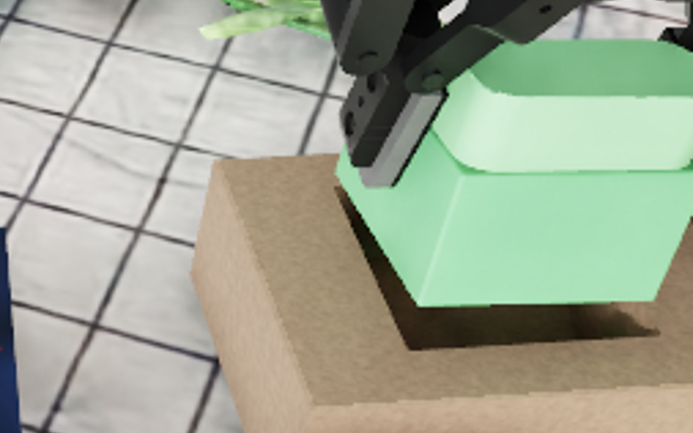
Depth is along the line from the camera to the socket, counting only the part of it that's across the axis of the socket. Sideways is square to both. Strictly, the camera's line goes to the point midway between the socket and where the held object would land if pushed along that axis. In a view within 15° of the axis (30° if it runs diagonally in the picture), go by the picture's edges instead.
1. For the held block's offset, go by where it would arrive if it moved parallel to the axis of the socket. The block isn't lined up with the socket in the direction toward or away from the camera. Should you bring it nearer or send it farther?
Farther

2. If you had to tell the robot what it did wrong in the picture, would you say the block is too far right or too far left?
I'd say it's too far left.

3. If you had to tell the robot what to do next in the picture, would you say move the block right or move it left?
I'd say move it right.

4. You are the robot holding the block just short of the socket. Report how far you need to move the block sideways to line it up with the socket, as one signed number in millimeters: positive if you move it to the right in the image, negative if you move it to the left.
+2.7 mm

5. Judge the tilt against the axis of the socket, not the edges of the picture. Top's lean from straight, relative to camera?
7° away from the camera.

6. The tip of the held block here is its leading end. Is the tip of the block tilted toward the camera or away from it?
toward
